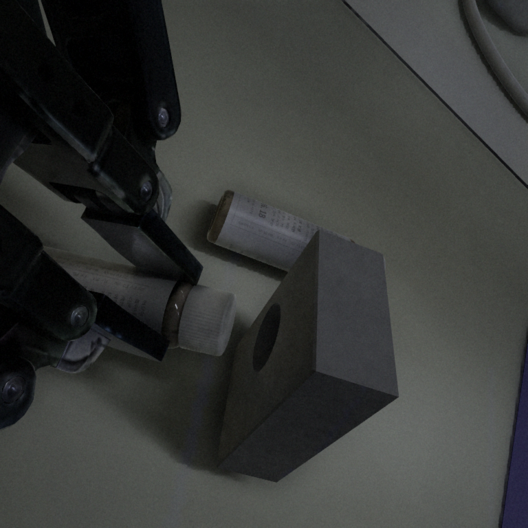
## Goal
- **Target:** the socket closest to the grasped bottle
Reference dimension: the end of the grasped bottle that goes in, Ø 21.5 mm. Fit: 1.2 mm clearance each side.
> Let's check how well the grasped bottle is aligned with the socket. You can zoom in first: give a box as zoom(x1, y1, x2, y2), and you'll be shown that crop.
zoom(30, 160, 320, 450)
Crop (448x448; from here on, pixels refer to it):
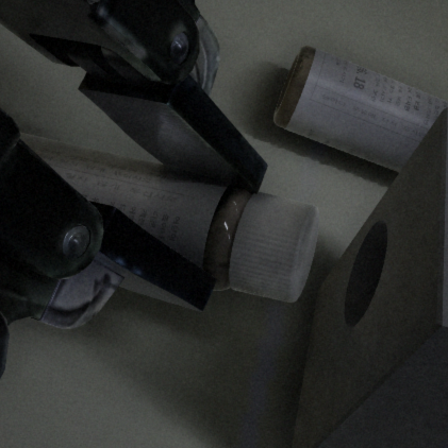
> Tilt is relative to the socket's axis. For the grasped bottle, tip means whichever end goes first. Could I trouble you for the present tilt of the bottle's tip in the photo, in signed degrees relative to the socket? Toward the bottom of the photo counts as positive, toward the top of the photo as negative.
-5°
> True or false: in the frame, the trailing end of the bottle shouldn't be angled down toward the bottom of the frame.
True
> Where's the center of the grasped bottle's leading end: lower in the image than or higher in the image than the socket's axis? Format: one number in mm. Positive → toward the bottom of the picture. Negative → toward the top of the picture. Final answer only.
0.0
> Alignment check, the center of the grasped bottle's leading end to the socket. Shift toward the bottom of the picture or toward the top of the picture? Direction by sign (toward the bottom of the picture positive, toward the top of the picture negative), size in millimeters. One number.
0.0
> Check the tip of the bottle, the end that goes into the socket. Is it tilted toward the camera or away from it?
Toward the camera
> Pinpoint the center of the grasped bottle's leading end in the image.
[307, 254]
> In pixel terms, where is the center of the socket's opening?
[365, 272]
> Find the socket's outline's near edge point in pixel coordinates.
[380, 277]
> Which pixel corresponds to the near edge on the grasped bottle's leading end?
[298, 253]
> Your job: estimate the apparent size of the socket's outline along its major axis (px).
111 px
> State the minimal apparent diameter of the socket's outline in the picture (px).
29 px
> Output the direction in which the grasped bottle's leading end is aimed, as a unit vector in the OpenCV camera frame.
[0.97, 0.21, -0.11]
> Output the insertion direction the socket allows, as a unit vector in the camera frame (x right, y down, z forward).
[0.92, 0.33, 0.21]
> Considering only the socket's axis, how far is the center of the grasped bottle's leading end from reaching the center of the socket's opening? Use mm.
13.3 mm
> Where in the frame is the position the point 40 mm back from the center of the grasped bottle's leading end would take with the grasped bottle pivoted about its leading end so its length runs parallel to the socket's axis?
[120, 194]
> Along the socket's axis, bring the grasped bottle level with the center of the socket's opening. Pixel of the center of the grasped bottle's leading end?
[364, 272]
